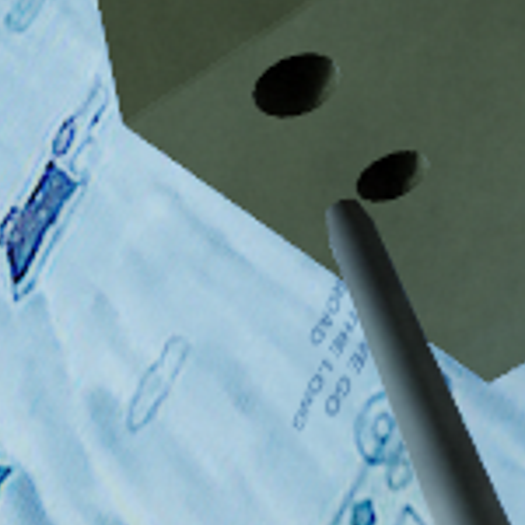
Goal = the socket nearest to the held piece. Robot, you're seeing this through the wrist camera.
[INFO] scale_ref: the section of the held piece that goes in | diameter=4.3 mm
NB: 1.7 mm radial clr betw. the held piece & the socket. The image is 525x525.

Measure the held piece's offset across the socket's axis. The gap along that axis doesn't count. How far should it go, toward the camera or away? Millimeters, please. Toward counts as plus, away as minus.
+1 mm
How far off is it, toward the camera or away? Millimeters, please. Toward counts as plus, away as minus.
-1 mm
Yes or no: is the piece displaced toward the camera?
No
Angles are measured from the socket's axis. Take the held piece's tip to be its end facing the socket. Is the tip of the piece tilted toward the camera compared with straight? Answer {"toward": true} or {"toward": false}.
{"toward": true}
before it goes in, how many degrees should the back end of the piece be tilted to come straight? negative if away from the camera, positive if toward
+4°
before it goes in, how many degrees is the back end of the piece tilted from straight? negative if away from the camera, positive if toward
-4°
